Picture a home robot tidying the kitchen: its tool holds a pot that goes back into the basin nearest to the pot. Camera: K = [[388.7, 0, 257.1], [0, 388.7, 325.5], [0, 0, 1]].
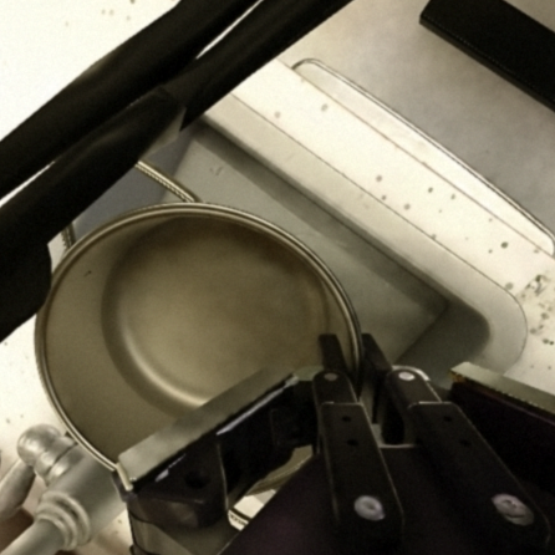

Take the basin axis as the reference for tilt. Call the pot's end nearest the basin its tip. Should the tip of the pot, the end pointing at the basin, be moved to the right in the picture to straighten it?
Yes
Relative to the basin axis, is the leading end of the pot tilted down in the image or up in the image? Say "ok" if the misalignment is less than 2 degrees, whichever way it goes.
Up
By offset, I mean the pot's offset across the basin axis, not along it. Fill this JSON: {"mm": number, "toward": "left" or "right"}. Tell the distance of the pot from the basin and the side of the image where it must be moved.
{"mm": 1, "toward": "right"}
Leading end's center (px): (219, 320)
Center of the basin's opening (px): (230, 313)
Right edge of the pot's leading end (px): (315, 319)
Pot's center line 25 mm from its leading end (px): (211, 338)
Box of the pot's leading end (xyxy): [125, 222, 315, 401]
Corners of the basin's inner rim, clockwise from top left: (138, 63), (507, 331), (307, 519), (40, 301)
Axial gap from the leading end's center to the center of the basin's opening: 14 mm
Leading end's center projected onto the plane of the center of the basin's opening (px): (228, 314)
